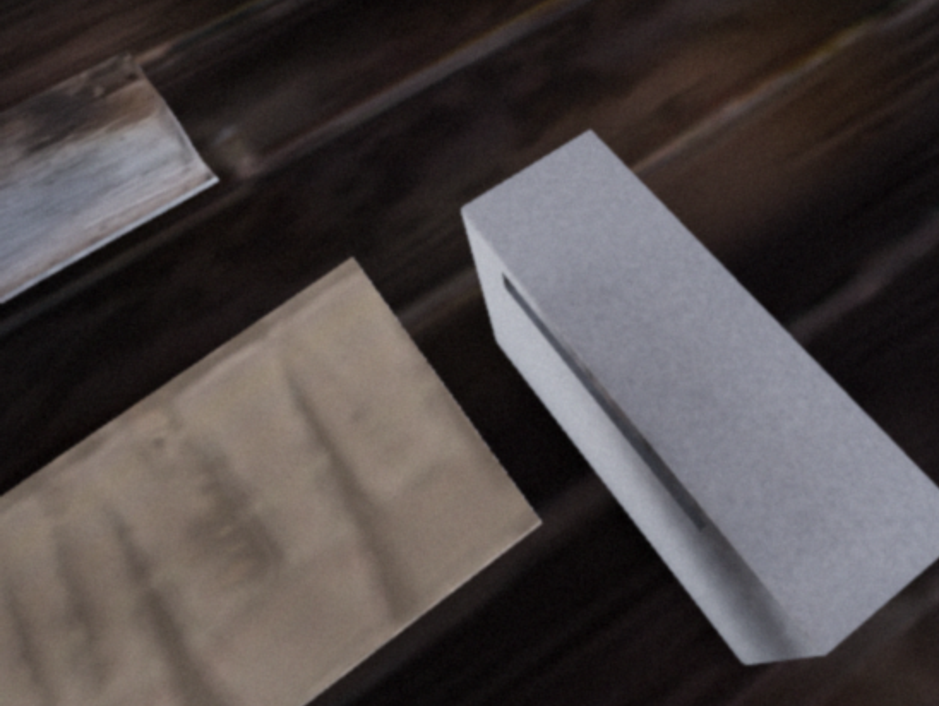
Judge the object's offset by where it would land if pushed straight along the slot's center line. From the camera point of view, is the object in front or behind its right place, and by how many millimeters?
In front, 17.5 mm

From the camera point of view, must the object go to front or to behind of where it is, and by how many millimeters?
To behind, 17.5 mm

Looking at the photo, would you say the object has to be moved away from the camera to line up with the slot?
Yes

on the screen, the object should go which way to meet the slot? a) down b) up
a

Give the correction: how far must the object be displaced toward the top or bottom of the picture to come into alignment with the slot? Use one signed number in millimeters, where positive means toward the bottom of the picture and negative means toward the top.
+19.4 mm

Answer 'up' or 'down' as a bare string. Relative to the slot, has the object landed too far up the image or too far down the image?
up

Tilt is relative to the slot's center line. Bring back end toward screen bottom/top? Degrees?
Toward screen top, 2°

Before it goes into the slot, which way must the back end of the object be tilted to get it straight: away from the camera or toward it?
The back end must be tilted 5° toward the camera.
